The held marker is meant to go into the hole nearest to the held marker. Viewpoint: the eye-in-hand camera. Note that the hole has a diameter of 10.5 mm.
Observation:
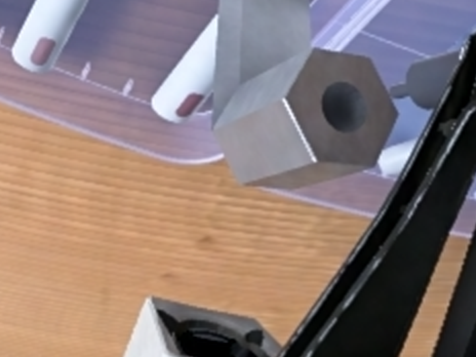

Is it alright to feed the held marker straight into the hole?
No. Tilt the held marker's tail end 6.1 degrees toward the top of the picture and 3.1 degrees nearer to the camera, pivoting on its leading end. Move the held marker 1 mm toward the top of the picture and 2 mm nearer to the camera. Then guide it straight in.
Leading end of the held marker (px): [391, 93]
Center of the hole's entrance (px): [344, 107]
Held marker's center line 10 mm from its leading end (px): [427, 84]
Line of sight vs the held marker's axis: 40.9 degrees
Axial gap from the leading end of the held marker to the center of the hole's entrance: 13 mm
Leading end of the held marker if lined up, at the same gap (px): [381, 92]
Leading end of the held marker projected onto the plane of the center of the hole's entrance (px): [353, 108]
